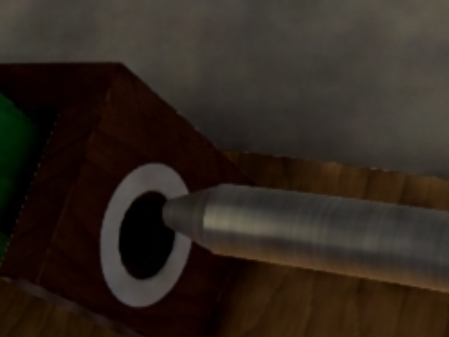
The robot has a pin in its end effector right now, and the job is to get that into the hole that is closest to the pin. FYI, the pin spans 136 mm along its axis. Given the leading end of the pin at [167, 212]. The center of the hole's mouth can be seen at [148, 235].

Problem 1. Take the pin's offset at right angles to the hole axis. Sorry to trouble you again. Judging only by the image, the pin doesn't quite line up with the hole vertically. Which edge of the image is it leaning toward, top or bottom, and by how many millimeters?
Top, 4 mm
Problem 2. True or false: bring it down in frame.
True
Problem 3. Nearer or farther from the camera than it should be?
nearer
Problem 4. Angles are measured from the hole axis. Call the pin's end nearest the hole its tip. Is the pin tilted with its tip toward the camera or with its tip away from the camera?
It's tilted 6° with its tip toward the camera.
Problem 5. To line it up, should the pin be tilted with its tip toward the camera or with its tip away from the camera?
Tilt it 6° with its tip away from the camera.
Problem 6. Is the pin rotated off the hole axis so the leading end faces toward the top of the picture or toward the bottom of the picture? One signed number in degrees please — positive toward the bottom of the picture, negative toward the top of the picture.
2
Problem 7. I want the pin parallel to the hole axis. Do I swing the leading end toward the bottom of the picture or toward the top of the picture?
up
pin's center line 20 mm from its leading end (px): [310, 231]
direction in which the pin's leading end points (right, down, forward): [-0.83, -0.19, 0.53]
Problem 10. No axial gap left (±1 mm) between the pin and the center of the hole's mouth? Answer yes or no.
no
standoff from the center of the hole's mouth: 8 mm
